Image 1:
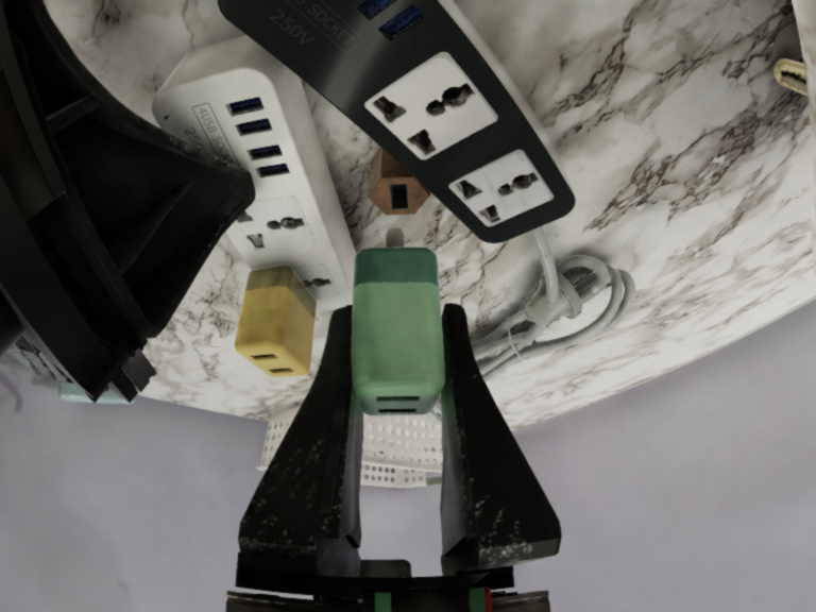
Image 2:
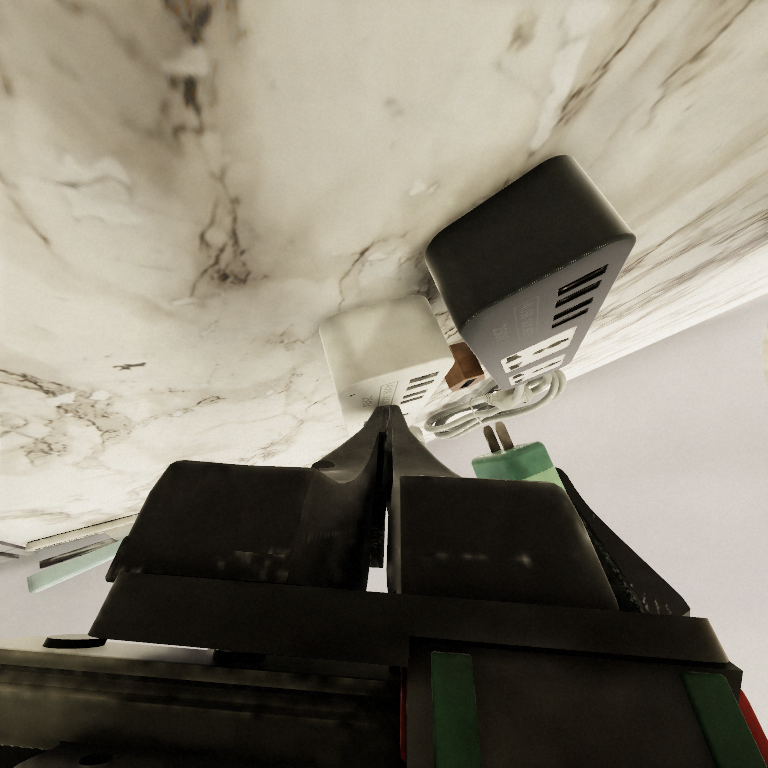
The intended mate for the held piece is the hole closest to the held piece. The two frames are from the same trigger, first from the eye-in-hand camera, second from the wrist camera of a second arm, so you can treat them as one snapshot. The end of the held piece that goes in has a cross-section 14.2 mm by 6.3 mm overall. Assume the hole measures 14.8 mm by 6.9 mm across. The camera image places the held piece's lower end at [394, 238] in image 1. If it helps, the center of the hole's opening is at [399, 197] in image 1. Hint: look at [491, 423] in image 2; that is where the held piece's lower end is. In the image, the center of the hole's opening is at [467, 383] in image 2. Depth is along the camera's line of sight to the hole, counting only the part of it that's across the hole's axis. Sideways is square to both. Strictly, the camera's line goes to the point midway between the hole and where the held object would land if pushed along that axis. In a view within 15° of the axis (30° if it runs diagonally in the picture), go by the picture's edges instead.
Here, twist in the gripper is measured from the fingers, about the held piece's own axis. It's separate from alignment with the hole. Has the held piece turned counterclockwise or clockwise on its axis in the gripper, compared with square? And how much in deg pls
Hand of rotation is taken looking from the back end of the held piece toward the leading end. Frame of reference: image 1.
1.3° clockwise
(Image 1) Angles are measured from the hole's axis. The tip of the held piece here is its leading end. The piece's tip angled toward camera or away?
toward
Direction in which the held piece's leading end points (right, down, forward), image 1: [-0.03, -0.90, 0.43]
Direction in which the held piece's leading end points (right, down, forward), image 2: [-0.32, -0.92, 0.24]
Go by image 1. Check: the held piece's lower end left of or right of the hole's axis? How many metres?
0.0017 m left
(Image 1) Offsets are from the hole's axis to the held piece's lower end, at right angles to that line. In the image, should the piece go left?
No
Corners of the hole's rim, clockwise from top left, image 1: [389, 185], [406, 184], [407, 208], [392, 208]
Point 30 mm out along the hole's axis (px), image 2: [487, 427]
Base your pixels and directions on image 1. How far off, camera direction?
8.1 mm too close to the camera.
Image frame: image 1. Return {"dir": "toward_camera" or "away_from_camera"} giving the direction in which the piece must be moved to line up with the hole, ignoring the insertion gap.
{"dir": "away_from_camera"}
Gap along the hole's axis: 0.0297 m
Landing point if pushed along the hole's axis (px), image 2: [471, 379]
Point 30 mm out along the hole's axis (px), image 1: [399, 252]
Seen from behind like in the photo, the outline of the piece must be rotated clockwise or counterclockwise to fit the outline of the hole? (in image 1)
counterclockwise
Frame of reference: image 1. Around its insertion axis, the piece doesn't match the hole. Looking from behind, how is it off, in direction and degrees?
Clockwise by 4.3°
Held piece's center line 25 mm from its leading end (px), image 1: [395, 298]
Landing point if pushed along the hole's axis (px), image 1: [395, 183]
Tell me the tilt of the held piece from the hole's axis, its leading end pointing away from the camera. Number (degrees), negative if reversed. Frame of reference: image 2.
-3.9
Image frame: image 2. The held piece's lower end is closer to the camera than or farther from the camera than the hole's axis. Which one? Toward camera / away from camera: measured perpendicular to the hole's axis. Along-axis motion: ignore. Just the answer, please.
Closer
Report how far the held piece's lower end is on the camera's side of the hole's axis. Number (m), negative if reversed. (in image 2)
0.0077
